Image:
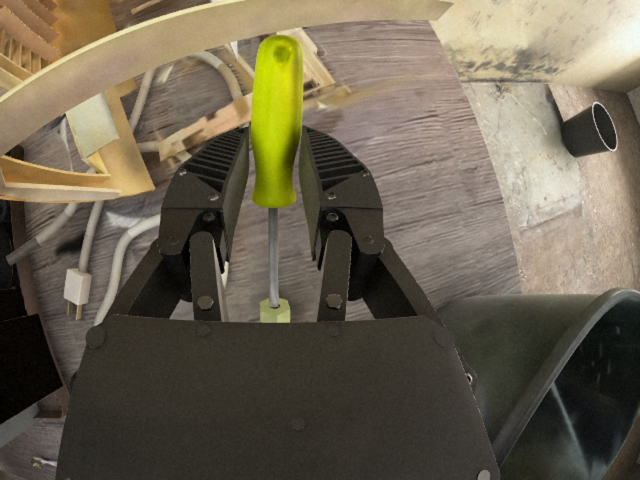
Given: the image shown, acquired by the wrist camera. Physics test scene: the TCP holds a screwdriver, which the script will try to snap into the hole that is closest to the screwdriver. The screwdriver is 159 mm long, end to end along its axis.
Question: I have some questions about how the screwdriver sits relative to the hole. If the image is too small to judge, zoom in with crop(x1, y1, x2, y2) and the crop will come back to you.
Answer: crop(240, 260, 340, 360)
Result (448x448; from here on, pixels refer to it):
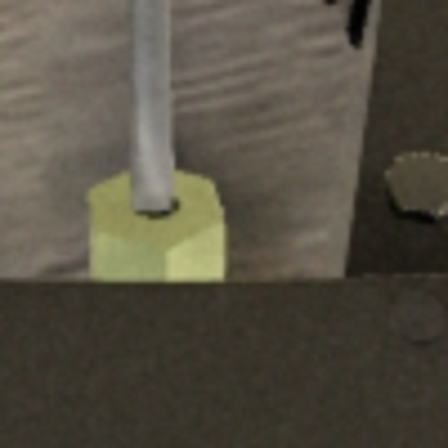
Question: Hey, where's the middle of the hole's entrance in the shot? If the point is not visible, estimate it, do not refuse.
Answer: (155, 205)
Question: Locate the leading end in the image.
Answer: (152, 210)
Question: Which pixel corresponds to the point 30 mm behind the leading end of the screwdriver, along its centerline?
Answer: (150, 32)
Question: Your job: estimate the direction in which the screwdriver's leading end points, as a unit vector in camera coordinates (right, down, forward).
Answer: [-0.07, 0.91, 0.41]
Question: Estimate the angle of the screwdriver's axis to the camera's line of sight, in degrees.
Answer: 52.3 degrees
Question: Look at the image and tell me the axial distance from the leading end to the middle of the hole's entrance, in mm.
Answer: 1.5 mm
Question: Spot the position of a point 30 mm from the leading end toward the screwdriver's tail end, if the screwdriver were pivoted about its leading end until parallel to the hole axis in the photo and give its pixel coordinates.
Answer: (151, 31)
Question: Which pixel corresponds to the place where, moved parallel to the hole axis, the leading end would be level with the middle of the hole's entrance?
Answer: (152, 218)
